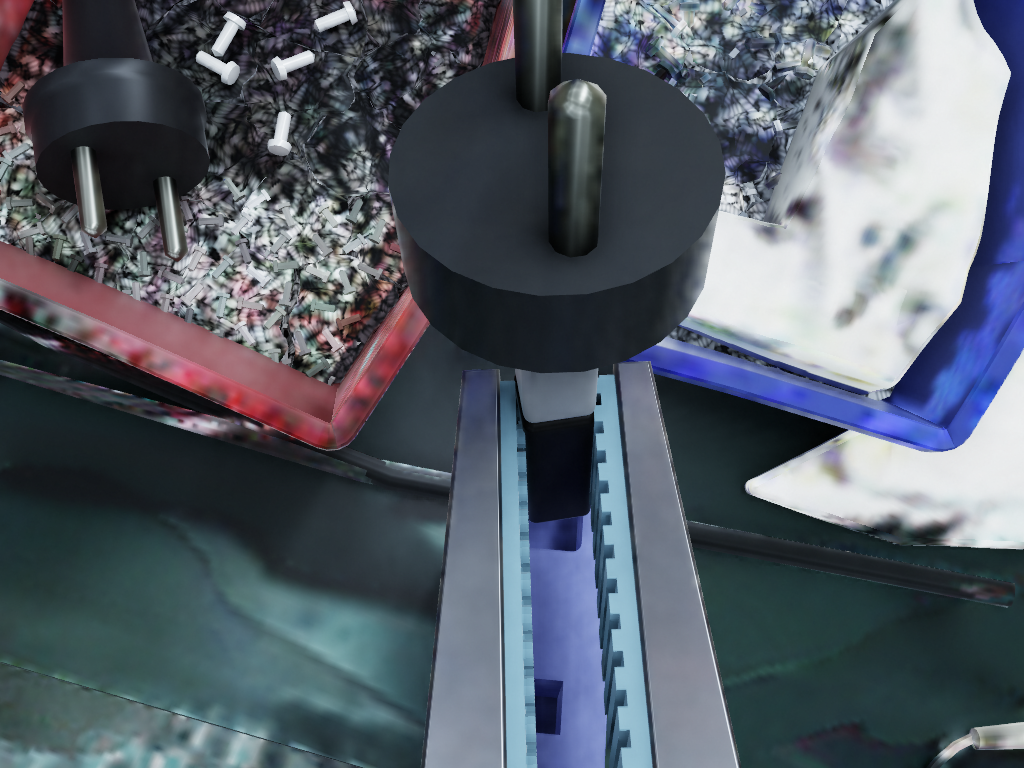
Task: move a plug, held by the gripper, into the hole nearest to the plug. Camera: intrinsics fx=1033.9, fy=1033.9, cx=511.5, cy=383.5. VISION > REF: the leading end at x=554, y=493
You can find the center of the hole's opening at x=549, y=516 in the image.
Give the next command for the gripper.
Swing the plug's tail end 4.9 deg right and 4.3 deg toward the camera, pivoting on its leading end. Twist it 13.4 deg clockwise, as seen from its tail end. Shift the plug 3.0 mm away from the camera. Then guide it straight in.
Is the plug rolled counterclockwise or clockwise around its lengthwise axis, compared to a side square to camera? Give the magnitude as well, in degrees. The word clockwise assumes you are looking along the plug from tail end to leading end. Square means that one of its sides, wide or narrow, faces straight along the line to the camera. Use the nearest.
Counterclockwise, 10.0 deg
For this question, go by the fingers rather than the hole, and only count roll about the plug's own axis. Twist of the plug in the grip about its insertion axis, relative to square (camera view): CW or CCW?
CCW
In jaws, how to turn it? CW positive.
+7.3°
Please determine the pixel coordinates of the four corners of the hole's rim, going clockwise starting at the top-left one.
x=517, y=482, x=584, y=488, x=581, y=552, x=512, y=546
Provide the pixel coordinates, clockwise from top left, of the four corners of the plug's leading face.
x=518, y=470, x=580, y=461, x=592, y=517, x=528, y=527
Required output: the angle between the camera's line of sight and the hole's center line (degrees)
21.3 deg
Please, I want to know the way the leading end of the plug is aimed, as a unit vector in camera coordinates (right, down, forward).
[0.03, 0.55, 0.83]
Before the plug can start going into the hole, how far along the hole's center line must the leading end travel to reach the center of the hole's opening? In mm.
17.4 mm
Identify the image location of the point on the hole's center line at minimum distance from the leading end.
x=556, y=475
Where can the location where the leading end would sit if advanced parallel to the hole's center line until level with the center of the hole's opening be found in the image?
x=547, y=533
